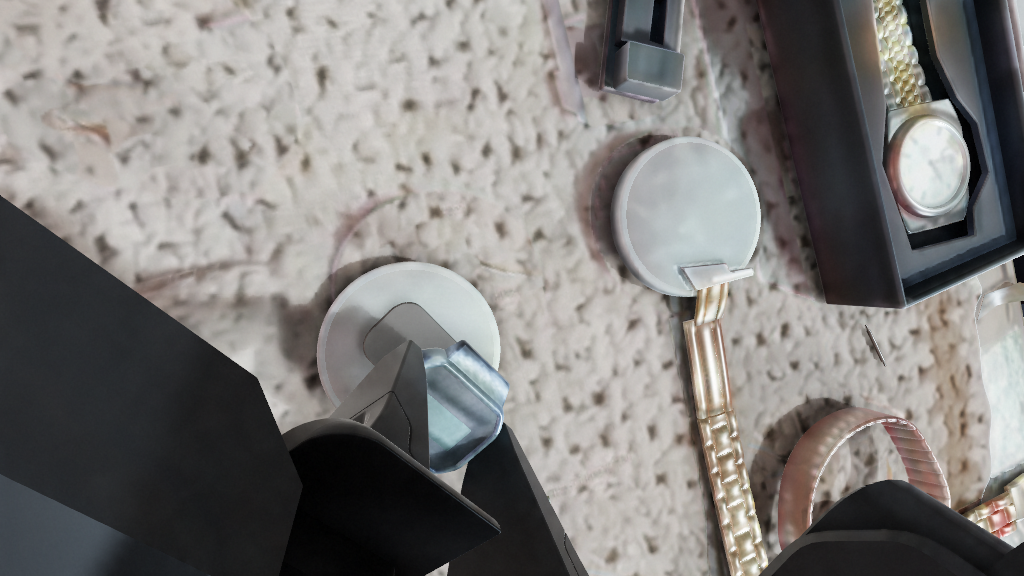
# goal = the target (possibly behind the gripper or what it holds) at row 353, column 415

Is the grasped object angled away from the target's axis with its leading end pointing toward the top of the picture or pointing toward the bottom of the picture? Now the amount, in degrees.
Up, 21.8°

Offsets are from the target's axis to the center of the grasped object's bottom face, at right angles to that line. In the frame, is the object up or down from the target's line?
It's down from the line in the frame.

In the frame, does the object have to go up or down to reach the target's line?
It has to go up in the frame.
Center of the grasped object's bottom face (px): (434, 404)
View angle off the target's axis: 9.2°
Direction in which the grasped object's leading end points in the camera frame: [-0.28, -0.39, 0.88]
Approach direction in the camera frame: [-0.25, -0.02, 0.97]
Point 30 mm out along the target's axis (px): (425, 368)

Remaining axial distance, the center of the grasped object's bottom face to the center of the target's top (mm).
Unclear from nearly end-on: probably 12 to 31 mm. A look from the side would help.
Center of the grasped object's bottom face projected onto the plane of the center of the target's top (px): (426, 389)
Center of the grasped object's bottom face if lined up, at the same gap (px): (422, 363)
